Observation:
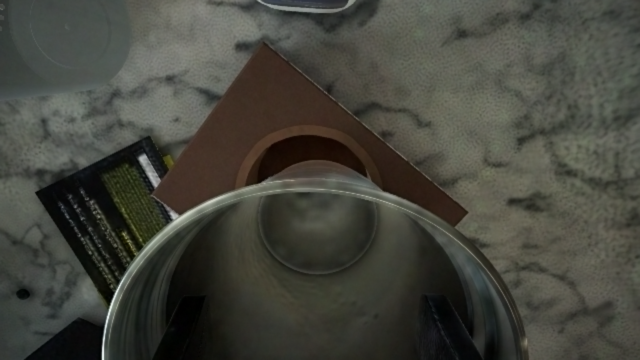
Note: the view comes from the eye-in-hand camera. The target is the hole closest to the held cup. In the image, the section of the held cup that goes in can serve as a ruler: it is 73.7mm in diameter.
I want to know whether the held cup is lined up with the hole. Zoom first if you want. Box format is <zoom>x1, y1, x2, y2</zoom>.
<zoom>170, 10, 520, 360</zoom>
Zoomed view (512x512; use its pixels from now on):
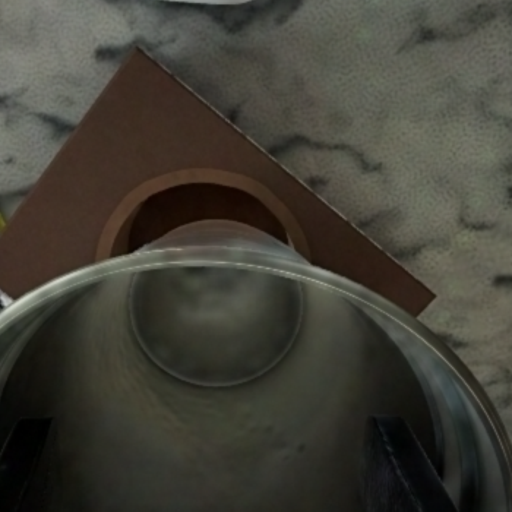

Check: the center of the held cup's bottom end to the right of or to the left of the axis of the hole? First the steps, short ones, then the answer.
Leading end at (217, 302), hole at (203, 276)
Gap along the axis ≈ 12.3 mm
Pushed straight in, it lands at (218, 292)
Its miss has a component of 18.1 px to the right
Scale that way ≈ 2.55 px/mm
Offset = 18.1 / 2.55 = 7.1 mm
=> Right

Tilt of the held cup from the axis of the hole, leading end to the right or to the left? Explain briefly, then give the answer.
Leading end at (217, 302)
50 mm back along its center line: (216, 359)
If it were straight, that would be at (211, 359)
The difference has a component of 4.8 px to the right
At about 3.53 px/mm, that's 4.8 / 3.53 = 1.4 mm
Its tail end leans asin(1.4 / 50) = 2° that way, so its leading end points to the left
=> Left

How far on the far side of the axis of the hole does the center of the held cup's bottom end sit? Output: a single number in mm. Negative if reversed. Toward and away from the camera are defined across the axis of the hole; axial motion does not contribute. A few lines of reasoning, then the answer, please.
Leading end at (217, 302), hole at (203, 276)
Gap along the axis ≈ 12.3 mm
Pushed straight in, it lands at (218, 292)
Its miss has a component of 13.4 px further from the camera
Scale that way ≈ 2.44 px/mm
Offset = 13.4 / 2.44 = 5.5 mm
=> 5.5

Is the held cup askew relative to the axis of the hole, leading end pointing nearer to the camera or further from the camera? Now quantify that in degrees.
0°
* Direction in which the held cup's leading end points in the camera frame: [0.00, -0.22, 0.97]
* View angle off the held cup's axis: 19°
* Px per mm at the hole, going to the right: 2.6
